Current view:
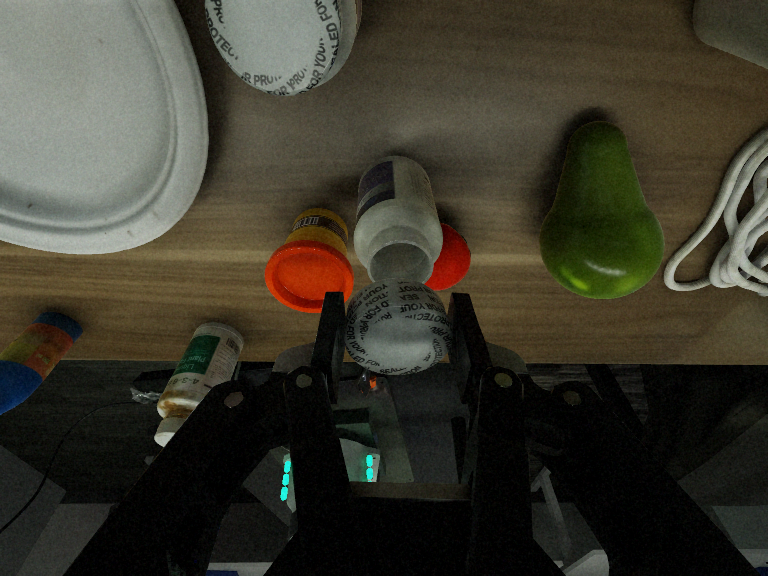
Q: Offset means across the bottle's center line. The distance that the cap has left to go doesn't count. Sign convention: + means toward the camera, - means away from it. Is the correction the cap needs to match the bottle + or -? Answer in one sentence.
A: The correction is -.
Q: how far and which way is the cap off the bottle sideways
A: 4 mm left
